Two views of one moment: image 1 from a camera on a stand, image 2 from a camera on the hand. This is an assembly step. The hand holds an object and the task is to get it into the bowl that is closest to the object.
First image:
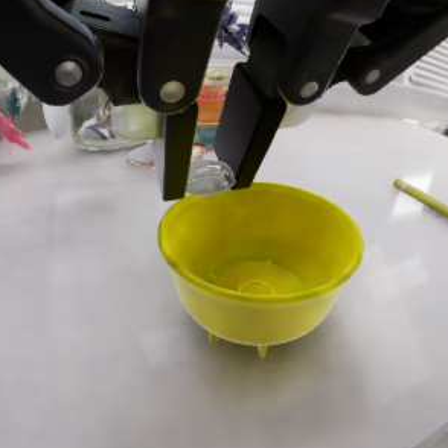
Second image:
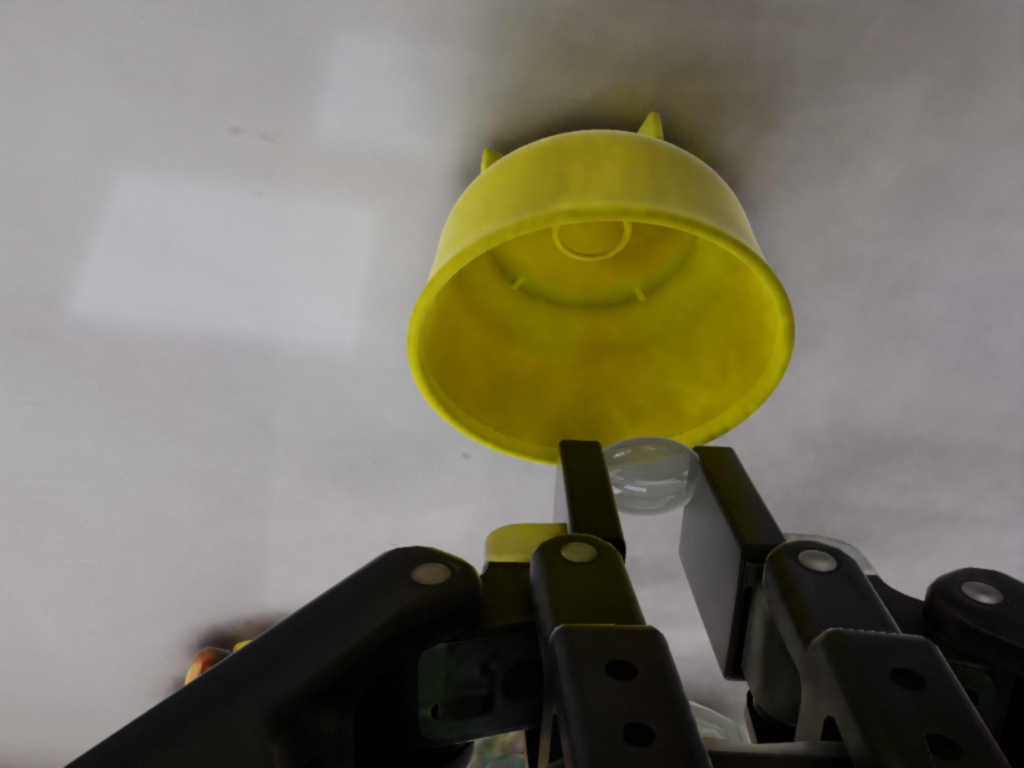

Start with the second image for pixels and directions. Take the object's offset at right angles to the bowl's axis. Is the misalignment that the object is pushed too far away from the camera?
Yes
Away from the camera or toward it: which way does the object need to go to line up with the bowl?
toward
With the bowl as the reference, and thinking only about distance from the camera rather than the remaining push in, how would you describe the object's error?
Further from the camera than the target
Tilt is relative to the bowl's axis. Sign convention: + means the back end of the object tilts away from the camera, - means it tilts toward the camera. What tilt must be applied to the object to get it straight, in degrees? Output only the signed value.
-3
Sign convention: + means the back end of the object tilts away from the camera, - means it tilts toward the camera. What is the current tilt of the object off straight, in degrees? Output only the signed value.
+3
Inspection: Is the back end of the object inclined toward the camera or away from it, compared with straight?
The back end is inclined 3° away from the camera.
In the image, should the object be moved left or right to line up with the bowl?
Left
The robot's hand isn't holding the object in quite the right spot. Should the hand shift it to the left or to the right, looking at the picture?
It should shift it to the left.
